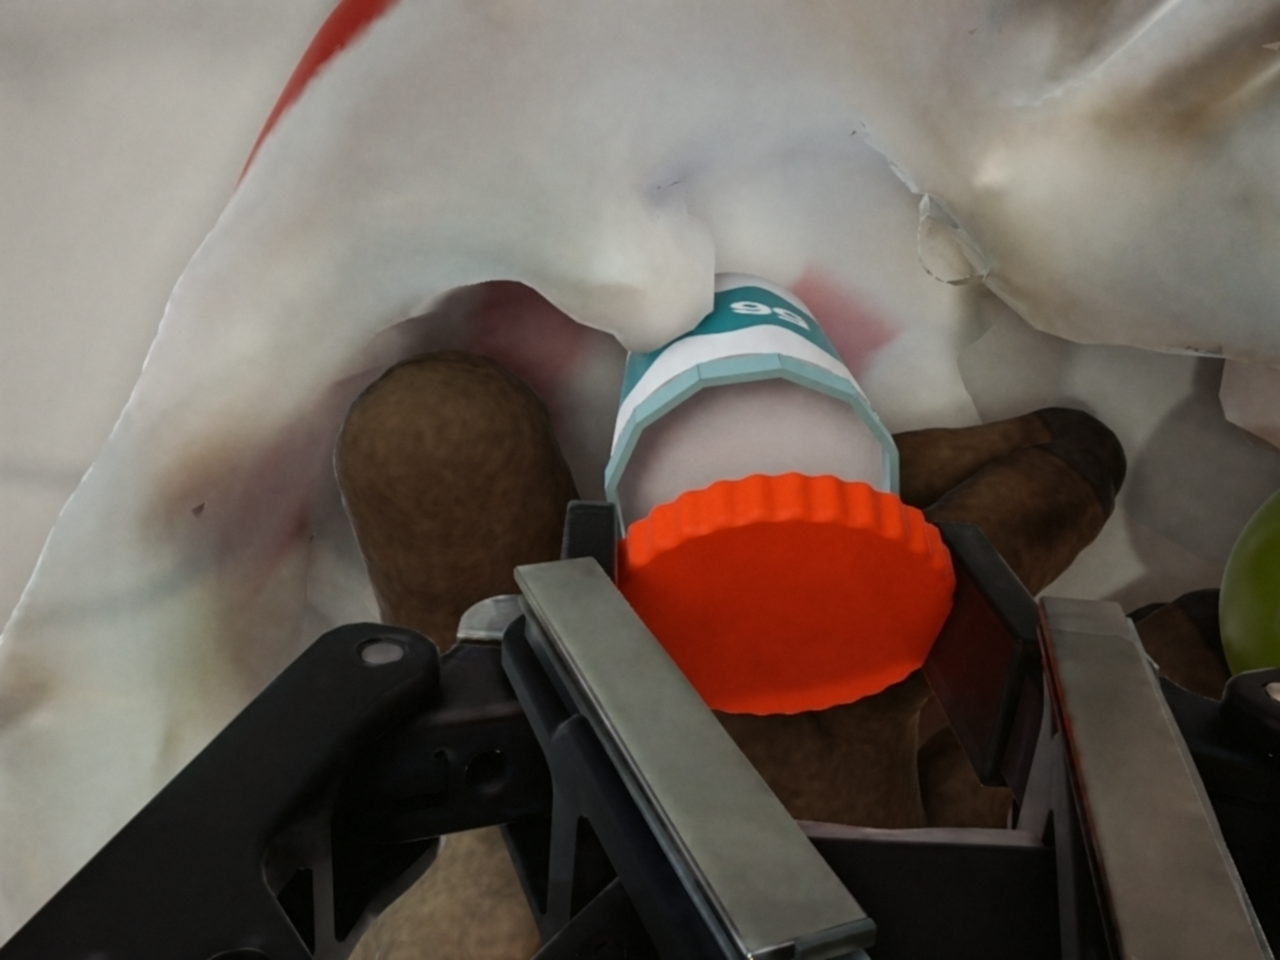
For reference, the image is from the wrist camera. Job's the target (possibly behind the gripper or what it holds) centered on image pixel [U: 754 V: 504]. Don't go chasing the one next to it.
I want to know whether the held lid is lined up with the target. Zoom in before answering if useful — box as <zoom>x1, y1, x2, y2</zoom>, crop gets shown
<zoom>400, 160, 1040, 800</zoom>
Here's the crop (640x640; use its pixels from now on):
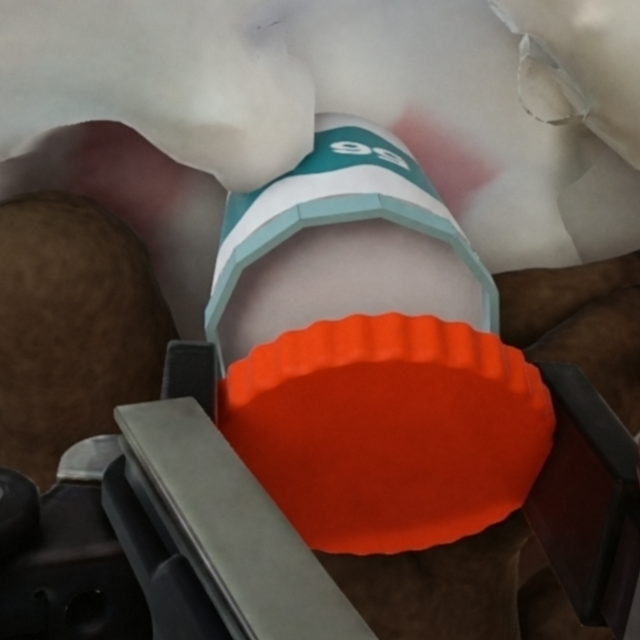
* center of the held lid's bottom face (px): [373, 424]
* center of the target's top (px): [354, 344]
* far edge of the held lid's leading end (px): [396, 514]
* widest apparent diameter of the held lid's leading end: 349 px
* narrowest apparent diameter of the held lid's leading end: 206 px
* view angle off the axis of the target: 32°
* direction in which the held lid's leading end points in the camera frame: [0.00, -0.75, 0.66]
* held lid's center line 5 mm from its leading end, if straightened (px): [377, 444]
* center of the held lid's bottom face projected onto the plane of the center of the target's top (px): [366, 388]
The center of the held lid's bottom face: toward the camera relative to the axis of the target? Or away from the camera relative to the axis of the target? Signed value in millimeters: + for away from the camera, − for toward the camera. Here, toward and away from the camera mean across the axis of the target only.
8.6
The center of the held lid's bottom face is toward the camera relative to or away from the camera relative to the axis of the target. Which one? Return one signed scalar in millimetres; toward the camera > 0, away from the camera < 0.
-8.6
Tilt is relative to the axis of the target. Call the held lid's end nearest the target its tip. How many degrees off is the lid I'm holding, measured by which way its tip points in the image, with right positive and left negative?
5°
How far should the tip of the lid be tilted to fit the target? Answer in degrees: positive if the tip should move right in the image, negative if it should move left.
-5°
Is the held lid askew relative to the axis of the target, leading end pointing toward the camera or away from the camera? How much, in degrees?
toward, 17°
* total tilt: 18°
